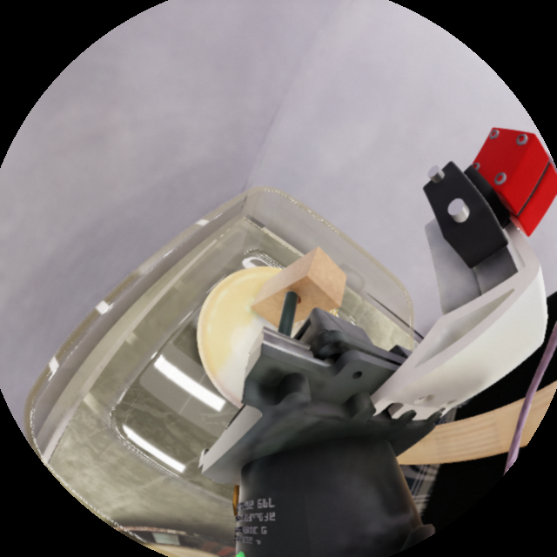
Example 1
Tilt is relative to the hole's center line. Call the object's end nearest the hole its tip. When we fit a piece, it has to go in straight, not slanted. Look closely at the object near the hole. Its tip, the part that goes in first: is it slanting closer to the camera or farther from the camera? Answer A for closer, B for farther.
B
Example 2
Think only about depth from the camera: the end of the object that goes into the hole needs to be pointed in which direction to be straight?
Toward the camera
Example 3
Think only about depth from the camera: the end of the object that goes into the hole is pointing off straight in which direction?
Away from the camera
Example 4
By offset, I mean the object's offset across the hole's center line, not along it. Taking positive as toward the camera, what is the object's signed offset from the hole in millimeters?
+9.8 mm
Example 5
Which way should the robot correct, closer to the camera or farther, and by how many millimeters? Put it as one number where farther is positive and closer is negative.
+9.8 mm
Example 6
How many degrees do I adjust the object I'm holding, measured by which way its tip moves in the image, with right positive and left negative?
9°
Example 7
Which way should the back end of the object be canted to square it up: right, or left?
It should be canted left.
